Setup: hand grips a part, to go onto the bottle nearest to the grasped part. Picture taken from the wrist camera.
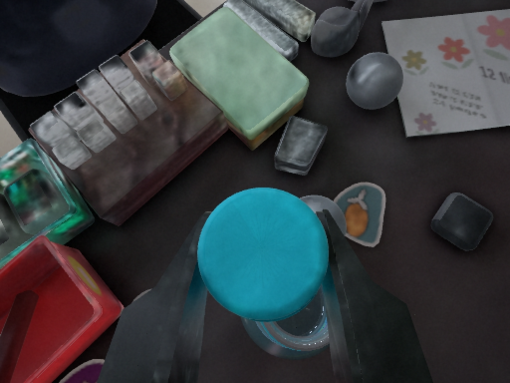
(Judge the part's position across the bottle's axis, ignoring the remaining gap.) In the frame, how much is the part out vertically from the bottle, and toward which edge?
11.4 mm, toward the top edge
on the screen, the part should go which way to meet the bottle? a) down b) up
a
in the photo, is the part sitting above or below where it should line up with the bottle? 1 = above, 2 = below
1
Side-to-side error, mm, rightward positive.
-10.6 mm
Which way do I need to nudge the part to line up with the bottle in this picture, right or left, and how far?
Right, 10.6 mm
